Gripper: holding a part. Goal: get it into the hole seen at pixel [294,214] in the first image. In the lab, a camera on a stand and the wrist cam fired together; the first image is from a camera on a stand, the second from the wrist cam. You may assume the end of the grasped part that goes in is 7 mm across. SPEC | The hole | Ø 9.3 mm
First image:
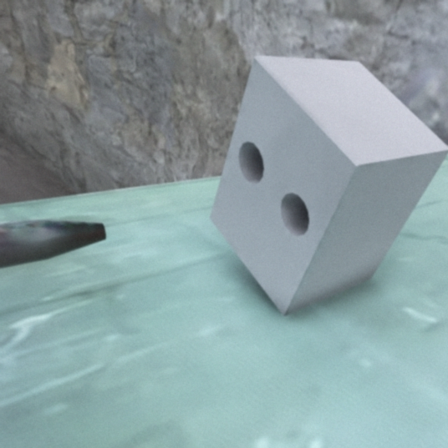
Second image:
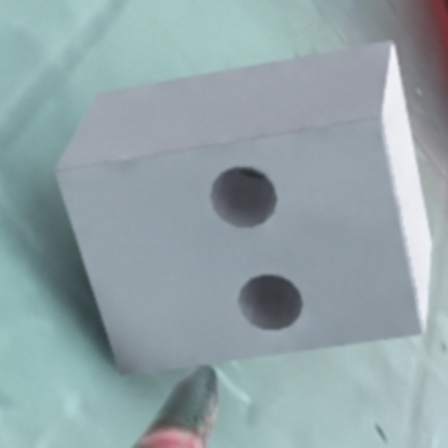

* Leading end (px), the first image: (103,231)
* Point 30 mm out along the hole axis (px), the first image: (142,251)
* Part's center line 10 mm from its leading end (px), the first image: (26,241)
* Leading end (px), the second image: (205,375)
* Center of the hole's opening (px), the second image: (270,302)
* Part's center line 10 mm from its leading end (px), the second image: (188,411)
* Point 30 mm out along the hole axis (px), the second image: (243,418)
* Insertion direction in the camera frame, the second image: [0.10, -0.55, 0.83]
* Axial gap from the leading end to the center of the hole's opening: 32.2 mm
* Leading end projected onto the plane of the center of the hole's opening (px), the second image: (239,255)
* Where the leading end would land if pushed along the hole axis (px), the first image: (269,197)
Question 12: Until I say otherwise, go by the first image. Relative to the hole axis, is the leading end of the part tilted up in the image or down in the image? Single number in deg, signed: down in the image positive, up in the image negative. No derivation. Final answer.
5
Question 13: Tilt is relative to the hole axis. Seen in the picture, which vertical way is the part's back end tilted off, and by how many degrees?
Up, 5°
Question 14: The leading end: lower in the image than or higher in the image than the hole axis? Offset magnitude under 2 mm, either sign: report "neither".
Higher
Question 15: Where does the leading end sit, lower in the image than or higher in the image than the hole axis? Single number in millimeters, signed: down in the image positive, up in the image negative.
-4.6
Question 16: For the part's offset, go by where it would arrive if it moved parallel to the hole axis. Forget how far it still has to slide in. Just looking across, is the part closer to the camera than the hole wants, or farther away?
farther away
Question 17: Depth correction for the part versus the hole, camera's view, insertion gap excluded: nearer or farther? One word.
nearer
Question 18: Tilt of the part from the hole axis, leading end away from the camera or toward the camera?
Toward
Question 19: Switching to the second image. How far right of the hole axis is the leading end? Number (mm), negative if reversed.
-5.9
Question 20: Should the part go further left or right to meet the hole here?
right
